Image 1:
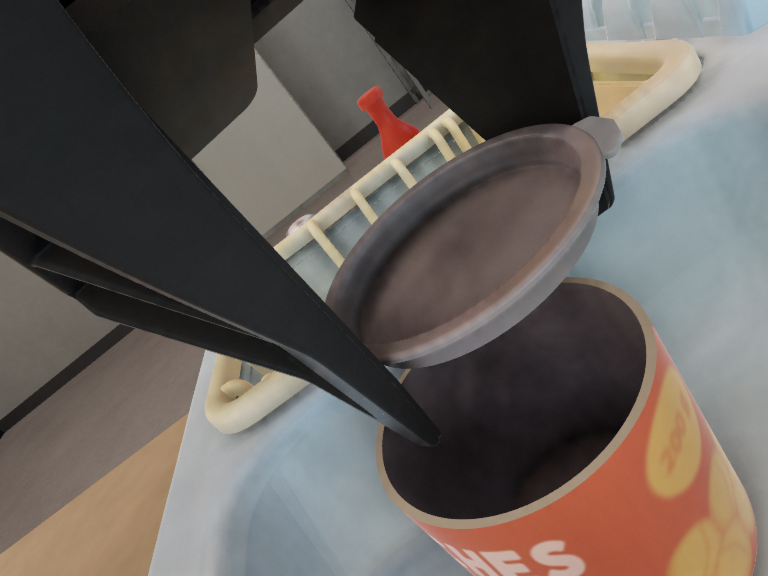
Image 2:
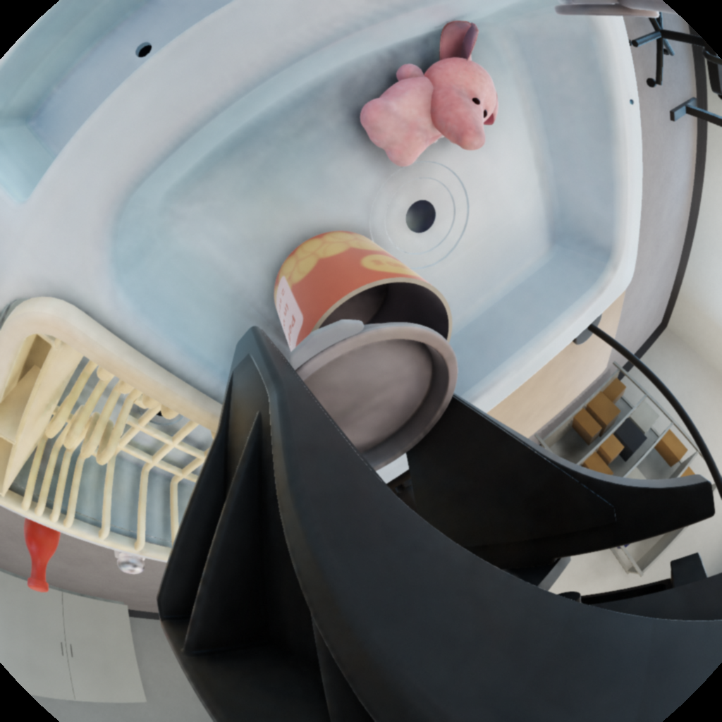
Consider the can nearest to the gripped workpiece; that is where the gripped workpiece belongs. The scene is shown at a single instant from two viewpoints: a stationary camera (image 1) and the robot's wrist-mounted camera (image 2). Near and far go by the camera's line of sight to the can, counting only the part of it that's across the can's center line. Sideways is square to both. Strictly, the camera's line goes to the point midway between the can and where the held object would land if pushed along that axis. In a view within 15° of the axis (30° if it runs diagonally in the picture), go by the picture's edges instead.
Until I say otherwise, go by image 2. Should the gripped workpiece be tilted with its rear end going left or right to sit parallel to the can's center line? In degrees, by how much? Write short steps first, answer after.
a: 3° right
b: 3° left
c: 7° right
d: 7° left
Leading end at (354,403)
10 mm back along its center line: (369,427)
If it were straight, that would be at (367,427)
The difference has a component of 1.9 px right
At about 3.44 px/mm, that's 1.9 / 3.44 = 0.6 mm
Its rear end leans asin(0.6 / 10) = 3° that way, so its leading end points left
Final answer: b
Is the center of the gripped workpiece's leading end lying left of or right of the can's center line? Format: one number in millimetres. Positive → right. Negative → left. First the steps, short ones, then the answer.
Leading end at (354,403), can at (381,354)
Gap along the axis ≈ 19.8 mm
Pushed straight in, it lands at (334,363)
Its miss has a component of 45.9 px left
Scale that way ≈ 2.79 px/mm
Offset = 45.9 / 2.79 = 16.5 mm
Final answer: -16.5
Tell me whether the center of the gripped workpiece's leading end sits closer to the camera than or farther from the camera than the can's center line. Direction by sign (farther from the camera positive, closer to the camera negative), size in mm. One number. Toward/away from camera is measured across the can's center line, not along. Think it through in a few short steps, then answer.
Image 2: leading end at (354,403), can at (381,354)
Image 1: leading end at (466,259), can at (499,385)
Let g be the gap along the axis, d the offset away from image 2's camera, and s the offset to the right in image 2
s ≈ -16.4 mm
In image 2 it looks 7.7 mm out along the axis: 0.73 g + 0.68 d + 0.06 s = 7.7
In image 1 it looks 11.2 mm across the axis (right is positive): -0.98 d - 0.17 s = 11.2
Solving: g = 19.9 mm, d = -8.6 mm
Final answer: -8.6
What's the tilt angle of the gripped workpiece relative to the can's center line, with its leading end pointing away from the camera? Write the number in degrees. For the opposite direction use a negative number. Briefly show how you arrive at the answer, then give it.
Leading end at (354,403)
10 mm back along its center line: (369,427)
If it were straight, that would be at (367,427)
The difference has a component of 0.5 px farther from the camera
At about 1.9 px/mm, that's 0.5 / 1.9 = 0.3 mm
Its rear end leans asin(0.3 / 10) = 2° that way, so its leading end points closer to the camera
Final answer: -2
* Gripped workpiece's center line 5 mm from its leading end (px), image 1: (453,242)
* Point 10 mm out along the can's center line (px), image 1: (473,353)
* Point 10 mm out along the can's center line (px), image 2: (393,371)
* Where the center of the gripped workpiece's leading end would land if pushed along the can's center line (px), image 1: (513,323)
